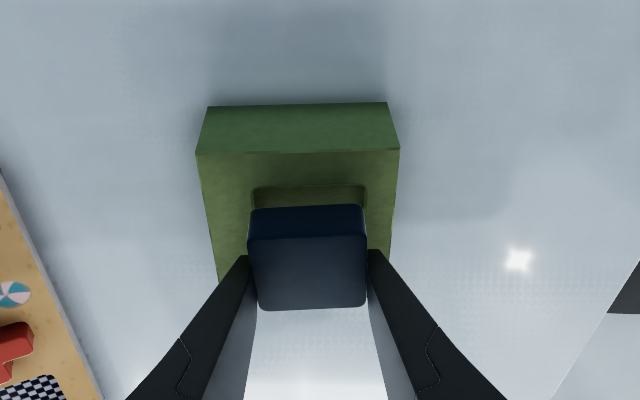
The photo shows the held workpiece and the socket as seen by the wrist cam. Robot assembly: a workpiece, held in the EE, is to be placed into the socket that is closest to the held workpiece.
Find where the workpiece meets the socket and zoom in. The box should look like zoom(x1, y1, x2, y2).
zoom(210, 130, 430, 350)
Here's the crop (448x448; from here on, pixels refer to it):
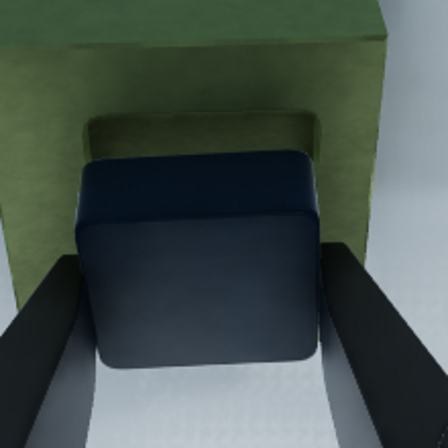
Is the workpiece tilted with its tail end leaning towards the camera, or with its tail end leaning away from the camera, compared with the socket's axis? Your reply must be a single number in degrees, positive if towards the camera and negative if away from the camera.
-4
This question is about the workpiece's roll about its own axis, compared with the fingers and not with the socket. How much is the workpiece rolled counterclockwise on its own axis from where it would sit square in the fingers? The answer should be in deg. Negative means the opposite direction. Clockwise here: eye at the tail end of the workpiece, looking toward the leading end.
0
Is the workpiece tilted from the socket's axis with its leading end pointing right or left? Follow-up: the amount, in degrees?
1° right
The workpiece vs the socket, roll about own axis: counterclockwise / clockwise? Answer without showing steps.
counterclockwise
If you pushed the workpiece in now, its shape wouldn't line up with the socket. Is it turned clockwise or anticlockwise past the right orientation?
It's turned anticlockwise past it.
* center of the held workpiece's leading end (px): (202, 233)
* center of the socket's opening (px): (203, 204)
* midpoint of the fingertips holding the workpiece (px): (212, 261)
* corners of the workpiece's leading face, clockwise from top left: (77, 157), (313, 145), (311, 299), (105, 309)
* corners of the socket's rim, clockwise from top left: (79, 115), (322, 108), (312, 280), (99, 288)
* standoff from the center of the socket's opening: 6.1 mm
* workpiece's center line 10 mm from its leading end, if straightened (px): (204, 282)
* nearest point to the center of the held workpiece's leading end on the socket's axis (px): (204, 231)
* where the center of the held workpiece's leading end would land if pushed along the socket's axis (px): (201, 205)
